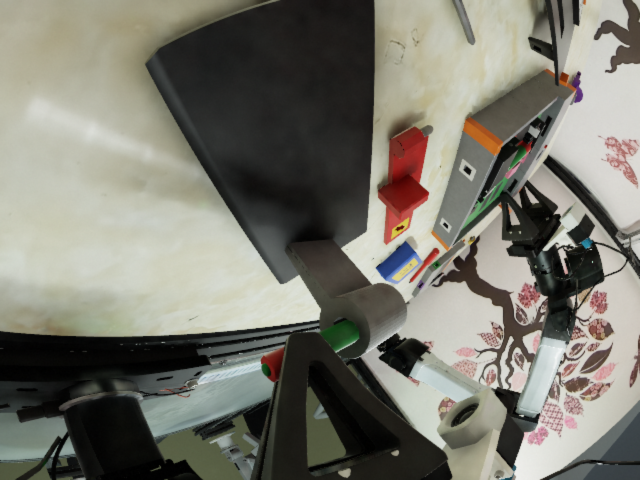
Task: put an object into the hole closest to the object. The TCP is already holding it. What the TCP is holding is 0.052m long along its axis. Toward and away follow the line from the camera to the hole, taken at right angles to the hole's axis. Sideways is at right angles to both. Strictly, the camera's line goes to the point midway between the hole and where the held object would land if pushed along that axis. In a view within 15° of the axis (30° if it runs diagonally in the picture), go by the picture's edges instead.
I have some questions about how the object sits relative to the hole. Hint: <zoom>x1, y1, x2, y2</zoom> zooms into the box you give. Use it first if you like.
<zoom>300, 280, 400, 380</zoom>
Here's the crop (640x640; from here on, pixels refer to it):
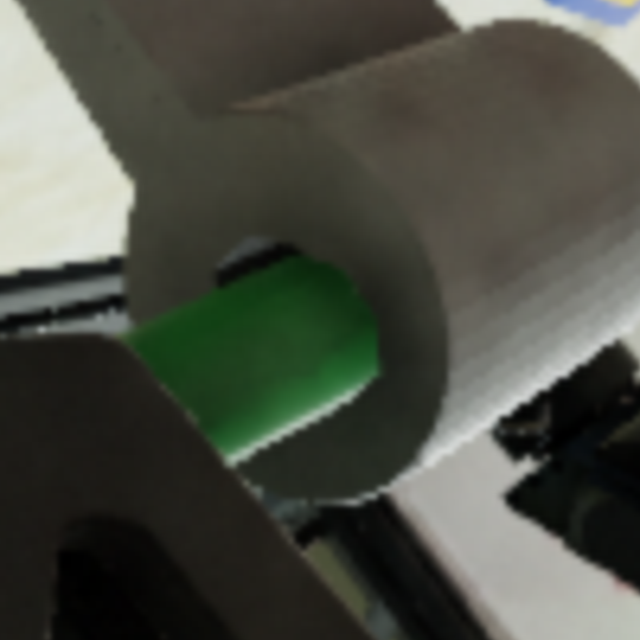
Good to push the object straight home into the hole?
Not yet. Tilt the object's tail end 9 degrees closer to the camera, pivoting on its leading end. Shift the object 2.8 mm up in the image and 5.6 mm farther from the camera. Then push it straight in.
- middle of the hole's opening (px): (274, 313)
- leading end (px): (327, 324)
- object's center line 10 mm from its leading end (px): (238, 369)
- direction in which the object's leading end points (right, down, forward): [0.76, -0.14, 0.63]
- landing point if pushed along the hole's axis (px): (334, 321)
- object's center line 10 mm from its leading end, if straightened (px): (249, 363)
